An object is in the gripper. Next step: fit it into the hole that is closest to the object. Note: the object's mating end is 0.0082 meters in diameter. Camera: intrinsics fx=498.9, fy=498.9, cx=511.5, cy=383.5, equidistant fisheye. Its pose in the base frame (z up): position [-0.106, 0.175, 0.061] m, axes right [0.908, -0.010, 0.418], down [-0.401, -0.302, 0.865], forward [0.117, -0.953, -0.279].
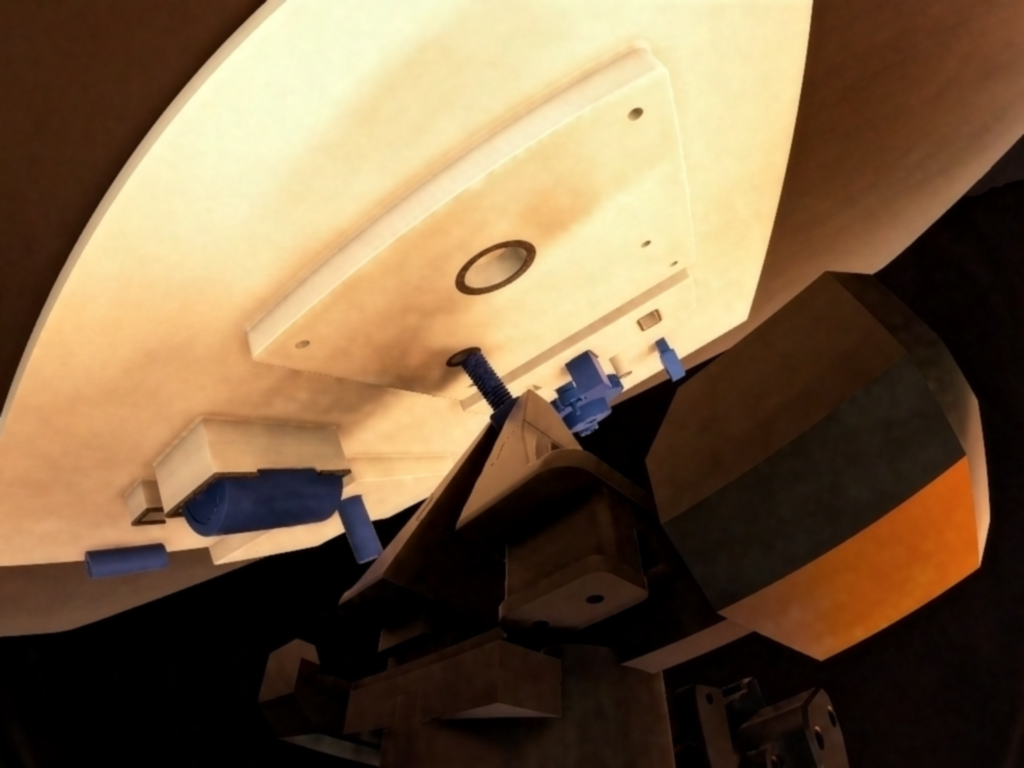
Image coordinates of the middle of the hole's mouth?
(463, 357)

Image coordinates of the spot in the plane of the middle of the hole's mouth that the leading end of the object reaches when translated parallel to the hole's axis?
(468, 352)

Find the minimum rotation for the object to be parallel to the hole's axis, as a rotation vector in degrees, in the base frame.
[-5, -10, 0]

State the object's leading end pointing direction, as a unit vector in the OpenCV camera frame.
[-0.57, -0.80, 0.16]

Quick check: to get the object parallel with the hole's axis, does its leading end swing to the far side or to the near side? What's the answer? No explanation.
Far side

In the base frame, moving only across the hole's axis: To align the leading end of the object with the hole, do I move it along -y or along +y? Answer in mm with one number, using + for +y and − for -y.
-2.1

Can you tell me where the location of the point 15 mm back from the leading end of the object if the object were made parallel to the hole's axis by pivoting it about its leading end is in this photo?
(488, 397)

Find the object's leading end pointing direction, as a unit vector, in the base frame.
[-0.18, 0.09, -0.98]

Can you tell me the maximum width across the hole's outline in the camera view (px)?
26

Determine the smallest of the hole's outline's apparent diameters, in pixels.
10

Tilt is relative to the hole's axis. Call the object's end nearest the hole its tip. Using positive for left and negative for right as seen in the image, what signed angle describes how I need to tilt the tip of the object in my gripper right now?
-10°

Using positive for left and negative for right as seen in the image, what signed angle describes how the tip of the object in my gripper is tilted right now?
10°

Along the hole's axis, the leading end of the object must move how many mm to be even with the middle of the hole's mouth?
1.8 mm

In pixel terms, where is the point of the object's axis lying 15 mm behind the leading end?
(496, 394)
